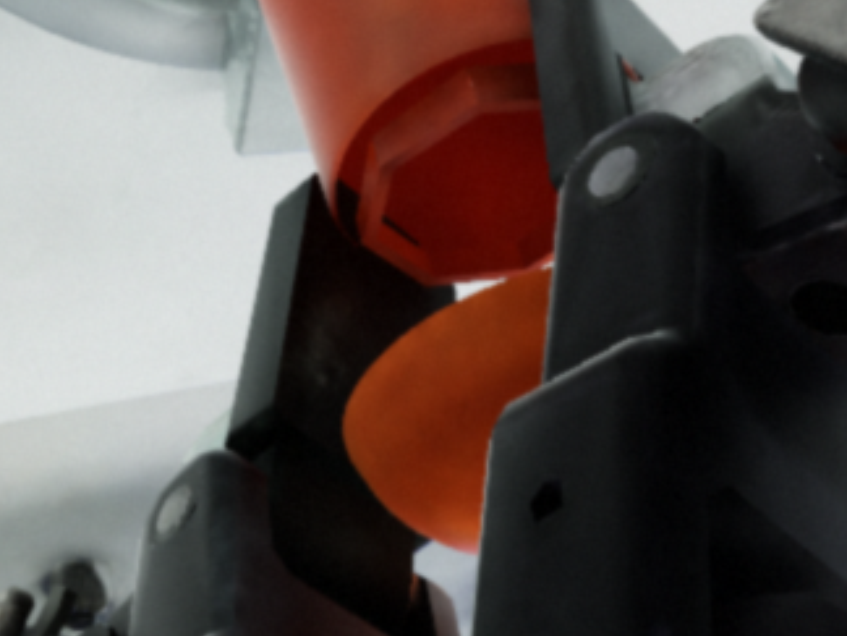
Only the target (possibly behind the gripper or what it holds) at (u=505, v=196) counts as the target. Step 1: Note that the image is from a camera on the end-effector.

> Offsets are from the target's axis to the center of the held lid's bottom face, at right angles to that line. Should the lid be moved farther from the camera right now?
Yes
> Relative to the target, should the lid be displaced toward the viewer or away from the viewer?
Away from the viewer
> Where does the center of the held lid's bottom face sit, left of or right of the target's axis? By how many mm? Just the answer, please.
3 mm left
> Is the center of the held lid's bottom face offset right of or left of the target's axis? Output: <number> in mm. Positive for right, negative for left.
-3
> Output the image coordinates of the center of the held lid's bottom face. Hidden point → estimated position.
(537, 378)
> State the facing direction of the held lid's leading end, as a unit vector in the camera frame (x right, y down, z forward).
[-0.28, -0.74, 0.61]
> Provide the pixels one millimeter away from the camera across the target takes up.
6.0
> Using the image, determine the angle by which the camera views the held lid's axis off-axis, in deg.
62
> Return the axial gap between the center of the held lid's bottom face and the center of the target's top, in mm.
22
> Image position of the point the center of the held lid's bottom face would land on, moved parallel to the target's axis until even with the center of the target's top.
(473, 189)
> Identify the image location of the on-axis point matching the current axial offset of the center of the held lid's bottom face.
(571, 382)
